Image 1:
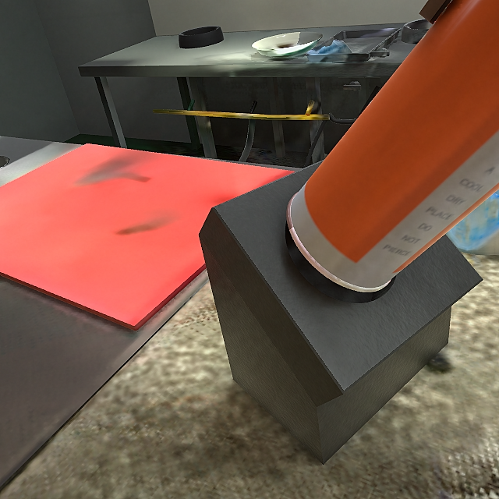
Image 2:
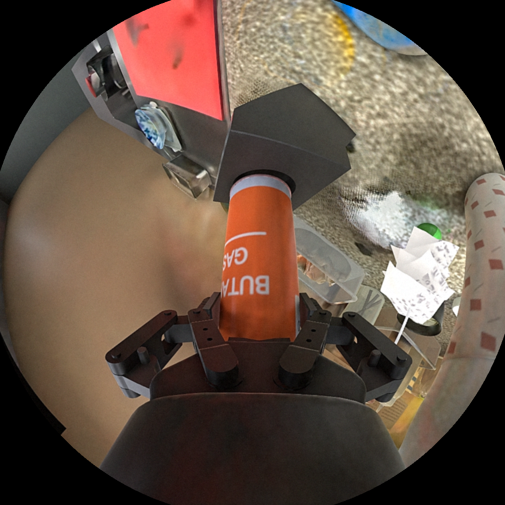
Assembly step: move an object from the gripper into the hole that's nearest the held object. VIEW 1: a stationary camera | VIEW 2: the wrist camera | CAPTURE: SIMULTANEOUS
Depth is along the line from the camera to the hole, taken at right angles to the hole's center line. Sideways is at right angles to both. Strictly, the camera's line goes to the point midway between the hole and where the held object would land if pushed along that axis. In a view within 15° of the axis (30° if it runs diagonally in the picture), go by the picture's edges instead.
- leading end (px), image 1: (340, 239)
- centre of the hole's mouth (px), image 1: (343, 244)
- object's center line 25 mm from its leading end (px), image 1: (370, 208)
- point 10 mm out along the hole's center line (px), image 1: (352, 235)
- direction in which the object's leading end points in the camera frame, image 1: [-0.47, 0.59, 0.66]
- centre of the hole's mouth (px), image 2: (264, 187)
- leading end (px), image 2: (260, 195)
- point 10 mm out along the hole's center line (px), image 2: (264, 195)
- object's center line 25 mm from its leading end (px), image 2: (260, 214)
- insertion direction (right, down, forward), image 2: [0.04, -0.98, 0.18]
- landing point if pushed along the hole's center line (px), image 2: (260, 189)
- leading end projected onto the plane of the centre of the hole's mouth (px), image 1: (333, 246)
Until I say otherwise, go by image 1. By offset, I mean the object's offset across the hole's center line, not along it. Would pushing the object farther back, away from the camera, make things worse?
No
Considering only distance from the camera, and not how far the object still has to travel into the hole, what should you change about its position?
Move it farther from the camera
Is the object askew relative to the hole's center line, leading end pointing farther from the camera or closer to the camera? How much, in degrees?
14 degrees closer
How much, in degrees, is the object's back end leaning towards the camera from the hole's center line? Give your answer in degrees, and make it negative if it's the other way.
-14
